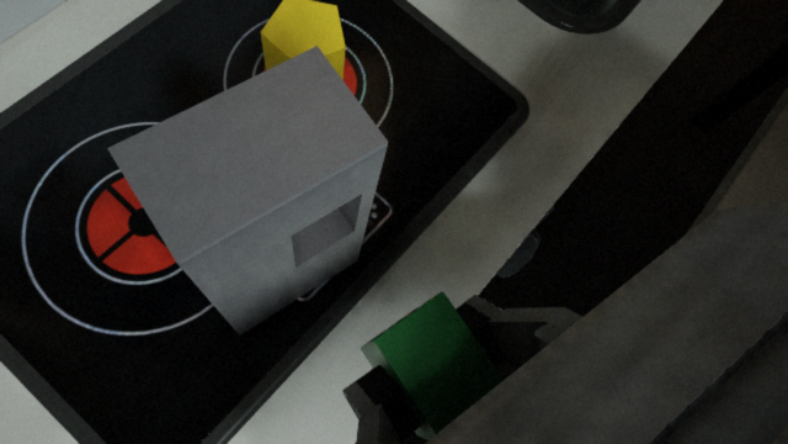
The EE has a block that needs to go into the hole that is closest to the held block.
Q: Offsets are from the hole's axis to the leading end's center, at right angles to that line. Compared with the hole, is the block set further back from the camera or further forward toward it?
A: Further forward
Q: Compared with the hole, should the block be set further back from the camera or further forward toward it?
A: Further back
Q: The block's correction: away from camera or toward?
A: Away from the camera.
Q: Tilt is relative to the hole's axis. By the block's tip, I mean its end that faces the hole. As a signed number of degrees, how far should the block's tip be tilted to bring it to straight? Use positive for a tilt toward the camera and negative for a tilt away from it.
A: -4°
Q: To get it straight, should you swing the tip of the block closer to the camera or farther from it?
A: farther
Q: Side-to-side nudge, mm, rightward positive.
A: -3.2 mm
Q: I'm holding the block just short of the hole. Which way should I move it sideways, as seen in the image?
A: Left.
